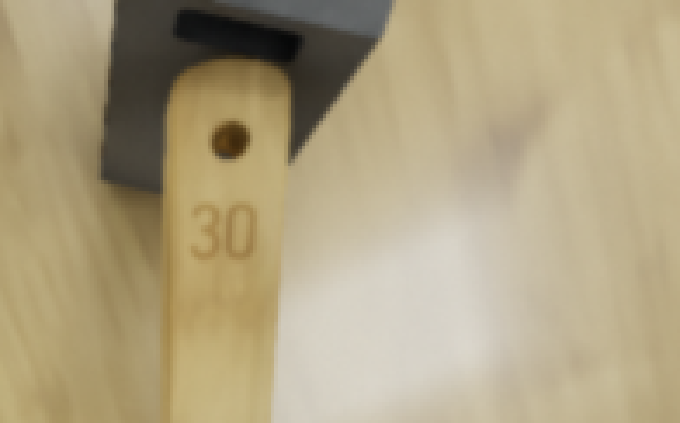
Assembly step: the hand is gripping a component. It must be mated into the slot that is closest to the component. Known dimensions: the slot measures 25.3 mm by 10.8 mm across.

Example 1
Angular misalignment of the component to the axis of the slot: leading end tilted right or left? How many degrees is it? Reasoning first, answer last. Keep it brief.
Leading end at (228, 69)
50 mm back along its center line: (216, 317)
If it were straight, that would be at (160, 327)
The difference has a component of 50.5 px right
At about 4.55 px/mm, that's 50.5 / 4.55 = 11.1 mm
Its tail end leans asin(11.1 / 50) = 13° that way, so its leading end points left
So: 13 degrees left

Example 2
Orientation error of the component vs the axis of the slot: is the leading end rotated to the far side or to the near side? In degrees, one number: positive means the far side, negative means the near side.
12

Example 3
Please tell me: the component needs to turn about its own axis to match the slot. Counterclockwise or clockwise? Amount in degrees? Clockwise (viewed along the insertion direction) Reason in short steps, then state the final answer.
Across its leading end, its midline runs from (190, 70) to (266, 69)
Matched to the slot, that would run from (190, 70) to (266, 69)
So it's rolled about 0°
So: 0 degrees

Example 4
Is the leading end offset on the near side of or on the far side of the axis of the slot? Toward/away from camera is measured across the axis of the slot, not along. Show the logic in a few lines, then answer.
Leading end at (228, 69), slot at (237, 36)
Gap along the axis ≈ 2.3 mm
Pushed straight in, it lands at (232, 56)
Its miss has a component of 20.9 px to the far side
Scale that way ≈ 2.79 px/mm
Offset = 20.9 / 2.79 = 7.5 mm
So: Far side
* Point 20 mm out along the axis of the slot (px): (206, 152)
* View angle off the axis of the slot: 65 degrees
